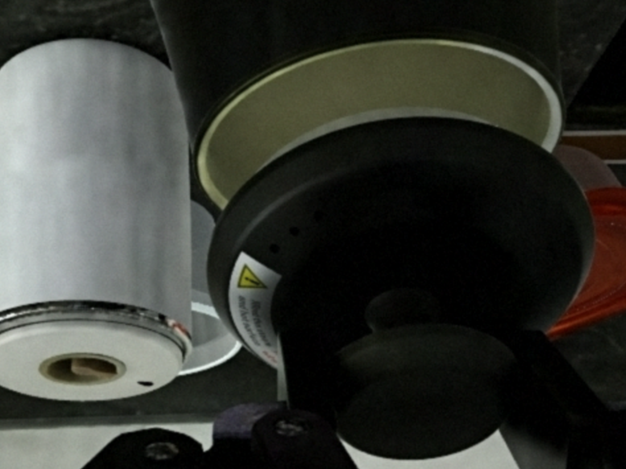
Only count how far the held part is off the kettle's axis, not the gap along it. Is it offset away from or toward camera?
Away
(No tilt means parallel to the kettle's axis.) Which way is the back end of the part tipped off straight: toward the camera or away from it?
The back end is tipped toward the camera.
